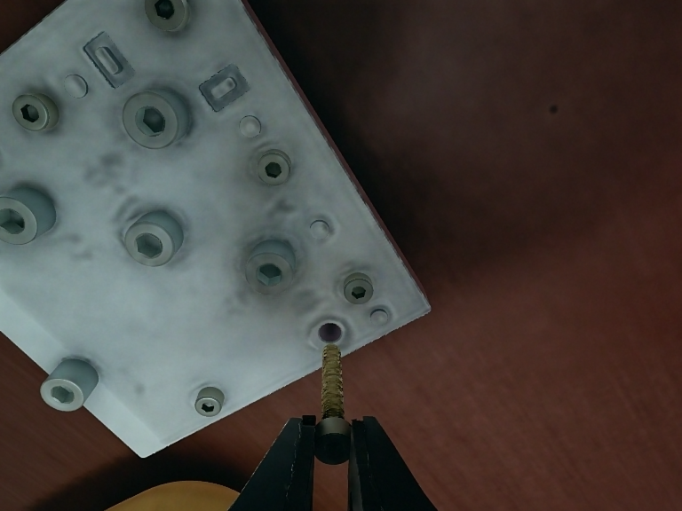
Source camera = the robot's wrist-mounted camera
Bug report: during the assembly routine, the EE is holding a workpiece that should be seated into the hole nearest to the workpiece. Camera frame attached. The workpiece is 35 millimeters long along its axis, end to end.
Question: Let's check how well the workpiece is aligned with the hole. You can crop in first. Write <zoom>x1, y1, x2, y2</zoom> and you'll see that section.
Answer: <zoom>240, 240, 450, 450</zoom>
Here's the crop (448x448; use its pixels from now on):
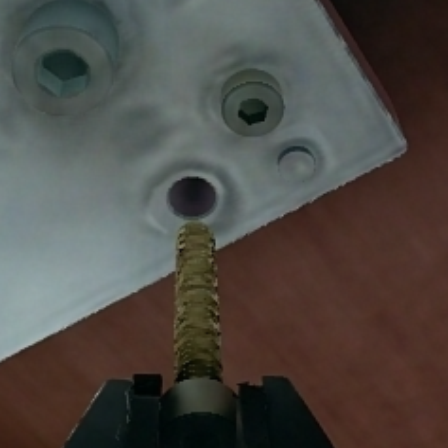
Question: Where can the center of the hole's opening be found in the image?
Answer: [192, 198]
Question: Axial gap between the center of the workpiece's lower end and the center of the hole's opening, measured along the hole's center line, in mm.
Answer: 12 mm
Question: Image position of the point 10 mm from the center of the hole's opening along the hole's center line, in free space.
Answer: [191, 243]
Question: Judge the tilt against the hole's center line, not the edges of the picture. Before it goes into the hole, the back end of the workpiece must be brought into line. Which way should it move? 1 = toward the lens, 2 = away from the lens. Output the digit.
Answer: 2
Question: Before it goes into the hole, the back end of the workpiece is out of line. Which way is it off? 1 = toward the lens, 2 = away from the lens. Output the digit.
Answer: 1
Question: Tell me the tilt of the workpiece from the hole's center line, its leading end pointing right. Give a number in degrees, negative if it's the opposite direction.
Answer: -1
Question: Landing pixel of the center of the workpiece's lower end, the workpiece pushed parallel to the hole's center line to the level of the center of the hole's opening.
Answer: [195, 178]
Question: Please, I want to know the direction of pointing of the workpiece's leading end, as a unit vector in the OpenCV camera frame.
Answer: [-0.03, -0.38, 0.93]
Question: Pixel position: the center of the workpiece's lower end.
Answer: [195, 233]
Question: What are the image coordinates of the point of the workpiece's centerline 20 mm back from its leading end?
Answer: [197, 340]
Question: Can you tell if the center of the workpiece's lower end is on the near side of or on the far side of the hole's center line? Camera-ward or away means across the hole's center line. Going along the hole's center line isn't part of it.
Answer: Near side
